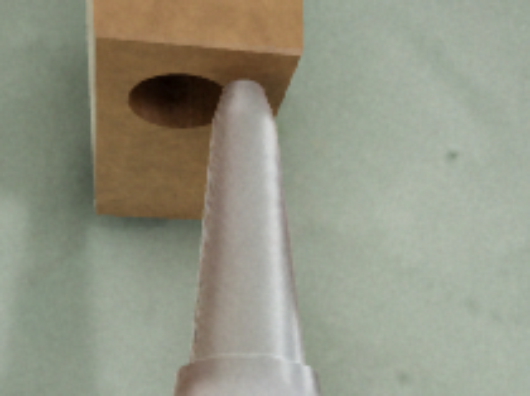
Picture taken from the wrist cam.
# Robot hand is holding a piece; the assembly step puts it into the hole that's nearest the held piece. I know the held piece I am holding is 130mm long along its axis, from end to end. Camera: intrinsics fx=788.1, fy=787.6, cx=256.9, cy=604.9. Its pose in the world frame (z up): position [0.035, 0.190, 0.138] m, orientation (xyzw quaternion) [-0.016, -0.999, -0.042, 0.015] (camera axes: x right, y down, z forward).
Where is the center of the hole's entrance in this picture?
[180, 102]
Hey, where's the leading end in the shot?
[243, 92]
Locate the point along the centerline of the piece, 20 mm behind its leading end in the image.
[244, 253]
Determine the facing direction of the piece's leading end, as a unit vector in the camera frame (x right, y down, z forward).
[-0.01, -1.00, 0.02]
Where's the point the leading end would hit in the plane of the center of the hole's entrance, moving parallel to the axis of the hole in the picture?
[243, 79]
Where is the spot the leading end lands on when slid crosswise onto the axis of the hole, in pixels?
[180, 114]
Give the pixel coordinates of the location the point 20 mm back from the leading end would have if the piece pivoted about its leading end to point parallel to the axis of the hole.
[248, 260]
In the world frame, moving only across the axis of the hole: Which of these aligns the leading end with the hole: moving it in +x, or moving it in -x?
+x
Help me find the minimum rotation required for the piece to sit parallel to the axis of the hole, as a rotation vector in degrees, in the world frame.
[-6, 0, 2]
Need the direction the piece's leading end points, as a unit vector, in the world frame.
[-0.03, -0.99, -0.11]
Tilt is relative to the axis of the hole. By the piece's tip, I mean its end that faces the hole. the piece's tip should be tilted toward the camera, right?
yes
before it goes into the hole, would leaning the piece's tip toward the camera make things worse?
no
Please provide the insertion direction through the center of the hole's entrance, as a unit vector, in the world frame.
[0.00, -1.00, 0.00]
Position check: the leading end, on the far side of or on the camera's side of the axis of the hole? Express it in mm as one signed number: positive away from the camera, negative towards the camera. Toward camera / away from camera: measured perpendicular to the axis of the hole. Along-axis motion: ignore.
-4.9
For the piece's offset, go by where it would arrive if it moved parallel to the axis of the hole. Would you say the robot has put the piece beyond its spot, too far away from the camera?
No
